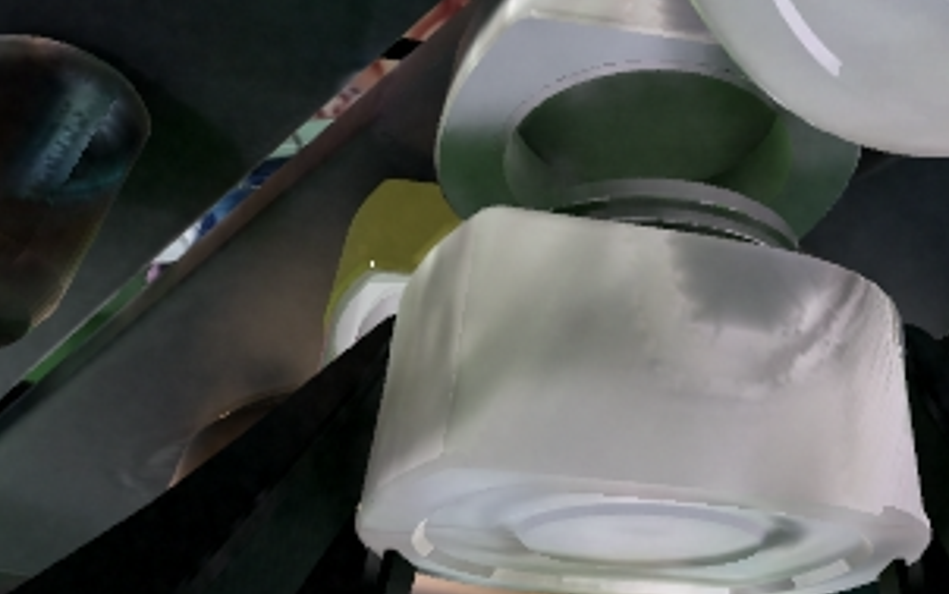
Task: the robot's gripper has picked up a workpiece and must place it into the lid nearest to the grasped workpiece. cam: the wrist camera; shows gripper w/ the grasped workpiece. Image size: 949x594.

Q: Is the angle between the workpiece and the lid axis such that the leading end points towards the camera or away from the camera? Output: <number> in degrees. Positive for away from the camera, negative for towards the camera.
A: -5

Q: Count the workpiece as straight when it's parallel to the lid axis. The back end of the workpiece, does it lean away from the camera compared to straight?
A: Yes

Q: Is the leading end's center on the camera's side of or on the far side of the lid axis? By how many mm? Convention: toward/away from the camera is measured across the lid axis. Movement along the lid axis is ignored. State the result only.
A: far side, 0.1 mm

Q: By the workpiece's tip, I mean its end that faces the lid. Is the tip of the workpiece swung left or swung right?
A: It's swung right.

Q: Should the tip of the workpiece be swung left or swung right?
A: It should be swung left.
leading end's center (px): (650, 257)
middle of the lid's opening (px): (649, 170)
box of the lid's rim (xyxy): [503, 71, 792, 250]
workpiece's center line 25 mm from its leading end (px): (642, 495)
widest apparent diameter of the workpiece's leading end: 298 px
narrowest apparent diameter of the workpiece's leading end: 141 px
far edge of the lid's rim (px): (652, 250)
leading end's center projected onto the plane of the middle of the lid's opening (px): (646, 170)
